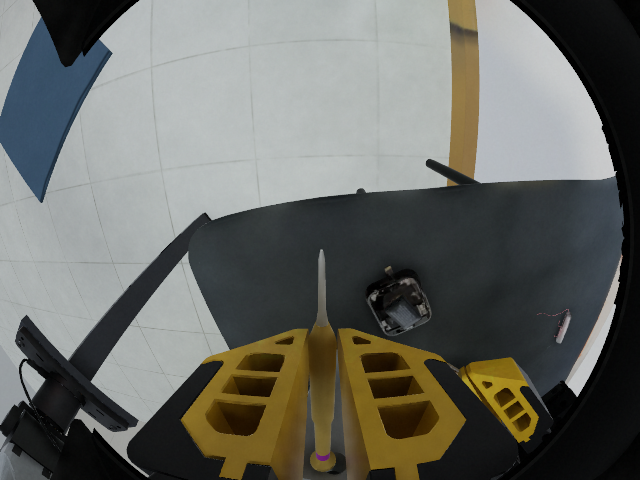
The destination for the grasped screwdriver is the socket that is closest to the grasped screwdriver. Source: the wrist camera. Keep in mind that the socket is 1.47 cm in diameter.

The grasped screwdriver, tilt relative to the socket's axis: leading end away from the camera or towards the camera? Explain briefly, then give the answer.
If it were straight, the grasped screwdriver would be seen about 20° from end-on
It's seen about 25° from end-on
Its back end leans 25 - 20 = 5° away from the camera, so its leading end points towards the camera
So: Towards
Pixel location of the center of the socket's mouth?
x=334, y=463
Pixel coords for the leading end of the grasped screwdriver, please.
x=322, y=461
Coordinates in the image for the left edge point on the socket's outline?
x=321, y=462
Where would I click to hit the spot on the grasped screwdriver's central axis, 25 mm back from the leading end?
x=322, y=442
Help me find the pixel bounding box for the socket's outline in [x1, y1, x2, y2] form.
[321, 452, 347, 474]
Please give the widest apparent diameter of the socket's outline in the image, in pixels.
27
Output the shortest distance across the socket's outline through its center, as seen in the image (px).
22
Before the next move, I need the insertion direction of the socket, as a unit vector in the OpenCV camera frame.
[0.01, 0.91, 0.42]
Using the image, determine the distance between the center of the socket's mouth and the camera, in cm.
17.6 cm
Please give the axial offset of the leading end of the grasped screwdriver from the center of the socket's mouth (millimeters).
3.5
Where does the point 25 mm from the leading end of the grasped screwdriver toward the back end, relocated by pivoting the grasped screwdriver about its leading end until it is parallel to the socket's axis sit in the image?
x=322, y=445
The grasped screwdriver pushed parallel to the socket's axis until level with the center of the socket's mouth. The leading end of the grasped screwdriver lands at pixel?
x=323, y=463
